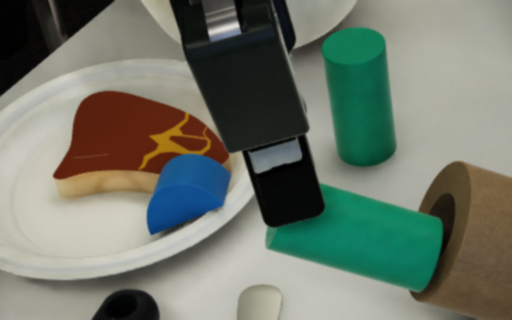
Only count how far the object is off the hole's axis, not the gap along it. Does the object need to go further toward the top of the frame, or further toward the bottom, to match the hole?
Further toward the top
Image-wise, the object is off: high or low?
Low
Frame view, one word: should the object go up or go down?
up
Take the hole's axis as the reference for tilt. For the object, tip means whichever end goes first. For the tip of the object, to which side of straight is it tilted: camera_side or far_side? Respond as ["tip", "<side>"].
["tip", "camera_side"]
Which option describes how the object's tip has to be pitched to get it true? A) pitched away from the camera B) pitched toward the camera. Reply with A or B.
A
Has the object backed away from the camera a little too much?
No
